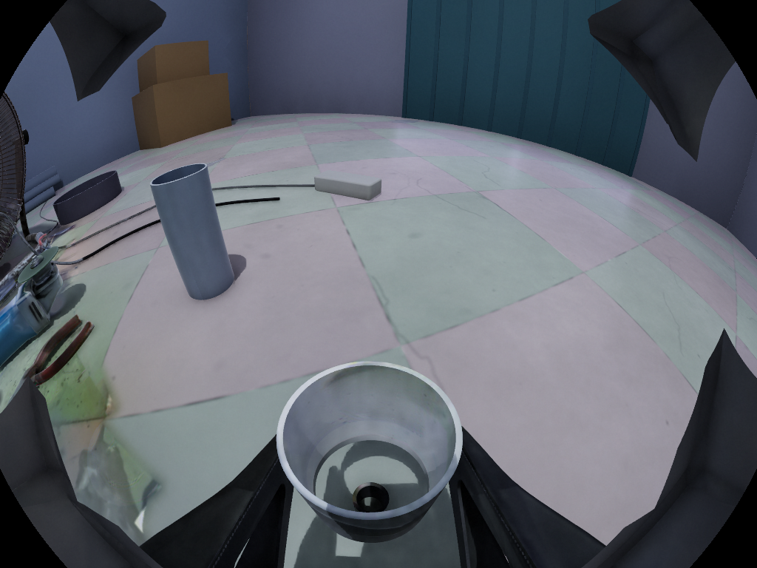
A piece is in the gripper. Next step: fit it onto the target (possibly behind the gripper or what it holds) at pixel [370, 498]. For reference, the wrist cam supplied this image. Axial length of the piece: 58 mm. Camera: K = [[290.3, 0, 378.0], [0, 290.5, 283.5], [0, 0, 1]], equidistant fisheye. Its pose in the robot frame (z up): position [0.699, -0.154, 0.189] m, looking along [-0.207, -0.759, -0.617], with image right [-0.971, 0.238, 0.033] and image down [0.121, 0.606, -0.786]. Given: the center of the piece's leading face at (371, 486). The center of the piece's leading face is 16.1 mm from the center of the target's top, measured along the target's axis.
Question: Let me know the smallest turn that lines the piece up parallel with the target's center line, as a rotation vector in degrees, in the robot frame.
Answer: [-5, 0, 0]
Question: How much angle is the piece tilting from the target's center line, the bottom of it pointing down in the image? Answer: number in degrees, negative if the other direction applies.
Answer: 5
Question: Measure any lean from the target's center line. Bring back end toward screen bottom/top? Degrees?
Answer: Toward screen bottom, 5°
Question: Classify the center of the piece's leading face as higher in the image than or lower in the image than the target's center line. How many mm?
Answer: higher, 2.9 mm
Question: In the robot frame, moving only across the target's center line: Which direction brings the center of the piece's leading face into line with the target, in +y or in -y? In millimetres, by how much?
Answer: +y, 2.8 mm
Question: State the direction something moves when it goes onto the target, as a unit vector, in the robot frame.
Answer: [0.00, 0.00, -1.00]
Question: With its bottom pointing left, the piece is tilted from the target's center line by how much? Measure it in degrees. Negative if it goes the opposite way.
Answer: -1
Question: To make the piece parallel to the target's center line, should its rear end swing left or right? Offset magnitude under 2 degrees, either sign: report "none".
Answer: none
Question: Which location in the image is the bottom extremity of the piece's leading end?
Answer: (370, 542)
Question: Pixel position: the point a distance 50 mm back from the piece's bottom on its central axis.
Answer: (369, 441)
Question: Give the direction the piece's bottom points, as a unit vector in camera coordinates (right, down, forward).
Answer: [-0.01, 0.84, 0.54]
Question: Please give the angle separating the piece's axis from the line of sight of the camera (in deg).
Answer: 17 degrees
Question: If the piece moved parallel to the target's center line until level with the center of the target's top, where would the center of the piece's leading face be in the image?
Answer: (370, 493)
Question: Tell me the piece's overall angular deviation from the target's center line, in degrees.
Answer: 5 degrees
